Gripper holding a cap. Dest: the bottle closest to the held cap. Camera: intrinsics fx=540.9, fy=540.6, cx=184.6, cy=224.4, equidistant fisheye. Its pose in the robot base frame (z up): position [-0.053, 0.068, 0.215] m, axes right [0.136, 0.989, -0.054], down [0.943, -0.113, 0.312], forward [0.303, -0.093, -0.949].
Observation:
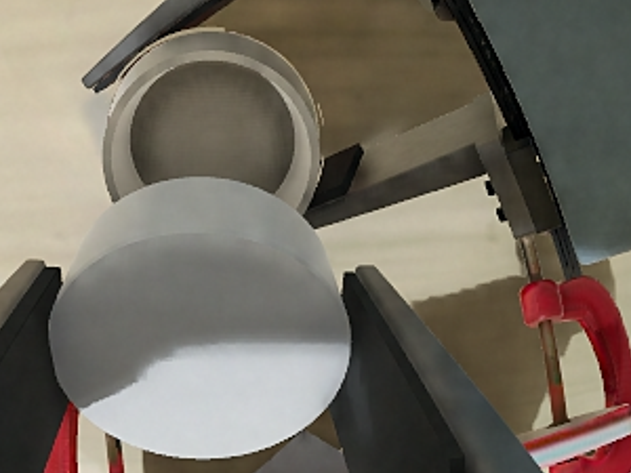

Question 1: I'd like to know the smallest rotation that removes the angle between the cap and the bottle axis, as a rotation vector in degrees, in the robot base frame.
[-1, -9, 0]

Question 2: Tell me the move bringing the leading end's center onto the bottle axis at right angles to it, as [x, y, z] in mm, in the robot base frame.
[-24.2, 4.7, 0.0]

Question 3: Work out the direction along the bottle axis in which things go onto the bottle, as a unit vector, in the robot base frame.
[0.00, 0.00, -1.00]

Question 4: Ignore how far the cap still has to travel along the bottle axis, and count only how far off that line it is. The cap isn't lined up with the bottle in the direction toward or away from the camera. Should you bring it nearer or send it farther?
Nearer

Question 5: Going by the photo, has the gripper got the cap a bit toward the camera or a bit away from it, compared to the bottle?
A bit away from the camera, 24.6 mm.

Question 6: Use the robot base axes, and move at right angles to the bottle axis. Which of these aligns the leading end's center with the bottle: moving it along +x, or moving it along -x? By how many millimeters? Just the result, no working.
24.2 mm -x

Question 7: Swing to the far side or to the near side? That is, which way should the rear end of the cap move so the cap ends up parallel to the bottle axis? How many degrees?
9.5 degrees to the near side

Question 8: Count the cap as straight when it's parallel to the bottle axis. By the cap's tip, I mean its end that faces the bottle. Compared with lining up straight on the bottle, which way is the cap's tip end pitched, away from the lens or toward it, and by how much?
Toward the lens, 9.5°
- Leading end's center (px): (201, 299)
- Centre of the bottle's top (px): (210, 161)
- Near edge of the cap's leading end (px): (207, 177)
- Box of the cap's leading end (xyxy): [71, 177, 332, 392]
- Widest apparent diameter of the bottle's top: 219 px
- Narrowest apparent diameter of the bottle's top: 214 px
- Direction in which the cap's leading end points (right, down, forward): [0.05, -0.46, 0.88]
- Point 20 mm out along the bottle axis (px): (210, 184)

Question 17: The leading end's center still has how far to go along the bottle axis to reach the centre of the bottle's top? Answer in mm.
Hard to tell from nearly end-on: about 8 to 20 mm. A look from the side would help.
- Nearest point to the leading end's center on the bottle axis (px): (210, 178)
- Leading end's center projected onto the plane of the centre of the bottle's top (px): (203, 270)
